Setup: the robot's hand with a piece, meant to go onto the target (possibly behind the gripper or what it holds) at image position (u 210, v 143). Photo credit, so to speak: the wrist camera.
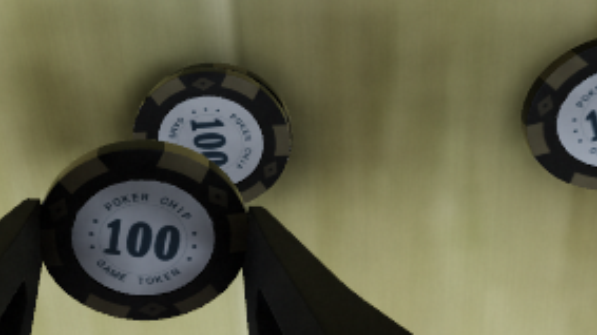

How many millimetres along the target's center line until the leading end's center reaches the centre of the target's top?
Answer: 39 mm
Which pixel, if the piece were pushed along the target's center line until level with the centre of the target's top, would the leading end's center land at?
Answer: (166, 128)
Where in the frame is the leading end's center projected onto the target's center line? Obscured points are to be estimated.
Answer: (200, 249)
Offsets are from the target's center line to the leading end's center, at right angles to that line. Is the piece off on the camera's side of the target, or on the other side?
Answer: the camera's side
